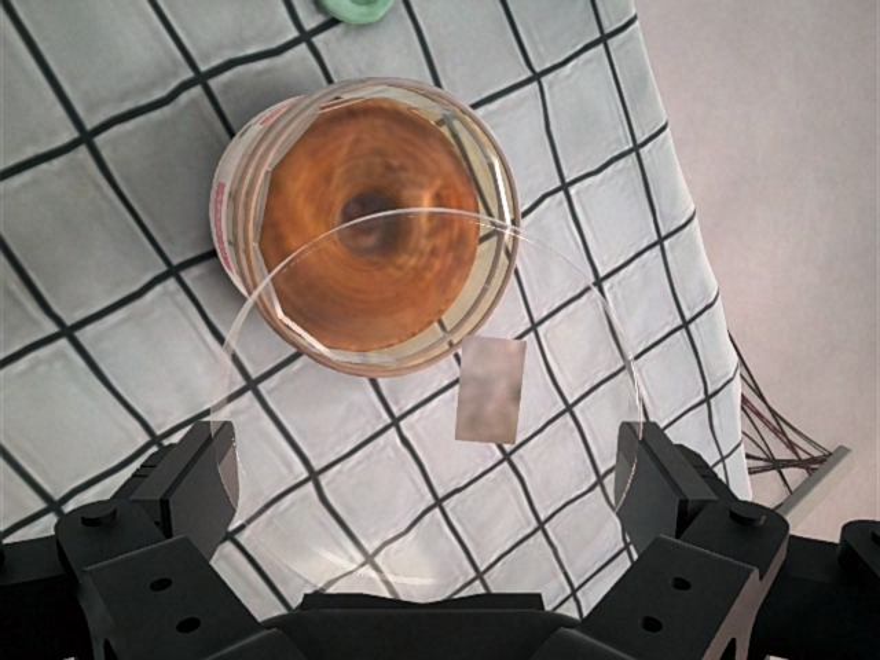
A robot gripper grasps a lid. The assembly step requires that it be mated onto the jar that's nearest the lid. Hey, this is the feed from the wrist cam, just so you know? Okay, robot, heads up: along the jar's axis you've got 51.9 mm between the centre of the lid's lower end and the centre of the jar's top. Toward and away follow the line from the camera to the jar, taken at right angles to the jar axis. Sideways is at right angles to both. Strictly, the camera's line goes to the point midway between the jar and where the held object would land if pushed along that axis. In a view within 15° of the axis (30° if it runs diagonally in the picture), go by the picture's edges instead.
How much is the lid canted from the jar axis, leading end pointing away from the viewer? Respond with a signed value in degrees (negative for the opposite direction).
24.3
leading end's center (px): (427, 410)
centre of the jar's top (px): (397, 235)
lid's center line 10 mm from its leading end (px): (427, 427)
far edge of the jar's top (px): (504, 298)
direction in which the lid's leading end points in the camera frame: [-0.01, -0.24, 0.97]
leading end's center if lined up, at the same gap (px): (495, 265)
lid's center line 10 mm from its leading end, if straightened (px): (449, 427)
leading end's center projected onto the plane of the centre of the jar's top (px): (346, 346)
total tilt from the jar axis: 26.8°
